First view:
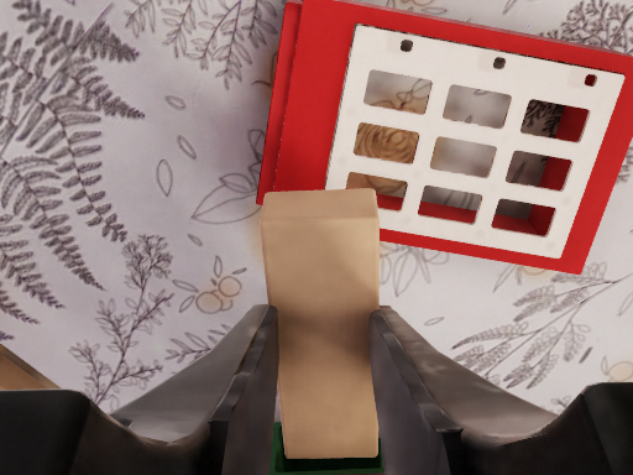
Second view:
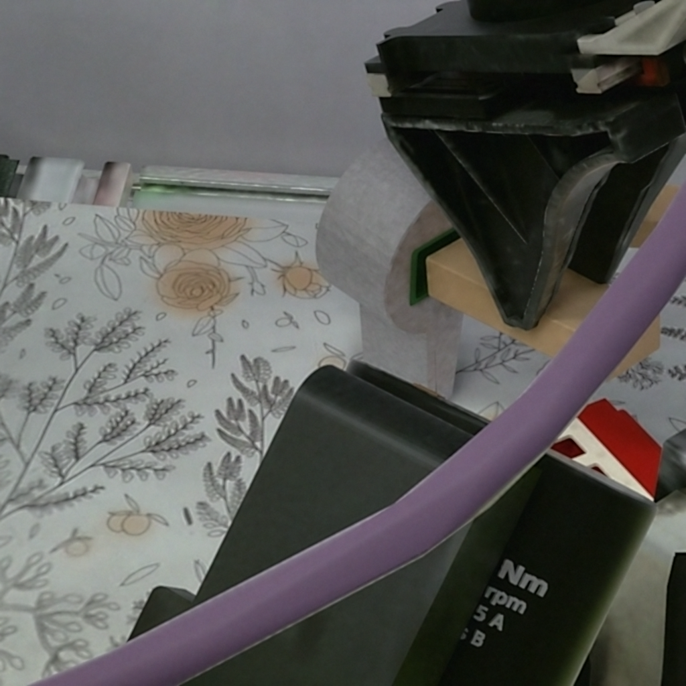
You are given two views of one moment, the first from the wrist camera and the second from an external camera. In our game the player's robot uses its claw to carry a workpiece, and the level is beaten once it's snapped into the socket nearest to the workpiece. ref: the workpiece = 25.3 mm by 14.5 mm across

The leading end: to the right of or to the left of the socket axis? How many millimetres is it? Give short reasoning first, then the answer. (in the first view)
Leading end at (331, 438), socket at (329, 445)
Gap along the axis ≈ 2.8 mm
Pushed straight in, it lands at (332, 446)
Its miss has a component of 2.4 px right
Scale that way ≈ 3.54 px/mm
Offset = 2.4 / 3.54 = 0.7 mm
Answer: right, 0.7 mm

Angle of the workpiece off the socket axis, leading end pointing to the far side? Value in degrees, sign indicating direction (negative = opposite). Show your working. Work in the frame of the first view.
If it were straight, the workpiece would be seen about 50° from end-on
It's seen about 41° from end-on
Its tail end leans 50 - 41 = 9° to the near side, so its leading end points to the far side
Answer: +9

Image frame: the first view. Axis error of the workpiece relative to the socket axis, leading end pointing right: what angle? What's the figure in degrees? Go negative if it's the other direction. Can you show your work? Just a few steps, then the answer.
Leading end at (331, 438)
50 mm back along its center line: (324, 295)
If it were straight, that would be at (320, 278)
The difference has a component of 2.4 px right
At about 4.08 px/mm, that's 2.4 / 4.08 = 0.6 mm
Its tail end leans asin(0.6 / 50) = 1° that way, so its leading end points left
Answer: -1
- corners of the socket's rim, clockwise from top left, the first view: (278, 425), (380, 421), (386, 467), (274, 472)
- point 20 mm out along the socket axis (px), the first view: (325, 386)
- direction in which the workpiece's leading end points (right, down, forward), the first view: [0.05, 0.85, 0.53]
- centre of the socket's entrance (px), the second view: (449, 256)
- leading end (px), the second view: (454, 260)
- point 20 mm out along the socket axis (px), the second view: (495, 285)
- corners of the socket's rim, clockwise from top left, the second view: (417, 252), (484, 212), (481, 260), (415, 300)
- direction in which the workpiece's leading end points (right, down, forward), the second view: [-0.66, -0.36, 0.65]
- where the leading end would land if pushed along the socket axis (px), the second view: (448, 256)
